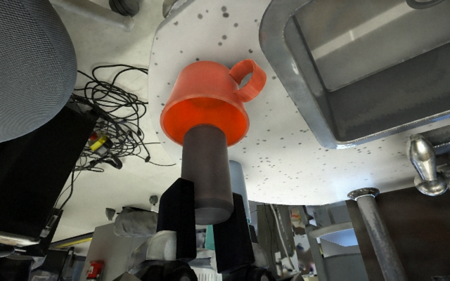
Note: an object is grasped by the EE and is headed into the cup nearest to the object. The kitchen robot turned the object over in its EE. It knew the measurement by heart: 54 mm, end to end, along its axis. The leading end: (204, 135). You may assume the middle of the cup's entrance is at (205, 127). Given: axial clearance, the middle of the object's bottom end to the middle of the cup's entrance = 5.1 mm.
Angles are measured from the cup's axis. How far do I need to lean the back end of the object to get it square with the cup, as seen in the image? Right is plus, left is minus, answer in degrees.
-3°

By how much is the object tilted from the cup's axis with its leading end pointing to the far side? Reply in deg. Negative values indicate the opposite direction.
5

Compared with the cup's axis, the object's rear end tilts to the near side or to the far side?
near side

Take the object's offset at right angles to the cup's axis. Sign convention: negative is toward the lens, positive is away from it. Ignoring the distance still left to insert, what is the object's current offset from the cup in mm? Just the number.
2.4

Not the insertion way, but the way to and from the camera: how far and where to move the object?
2.4 mm closer to the camera
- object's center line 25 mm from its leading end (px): (205, 168)
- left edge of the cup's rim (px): (163, 125)
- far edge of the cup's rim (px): (204, 149)
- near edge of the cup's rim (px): (206, 97)
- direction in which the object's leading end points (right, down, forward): [-0.08, -0.77, 0.64]
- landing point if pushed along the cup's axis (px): (205, 129)
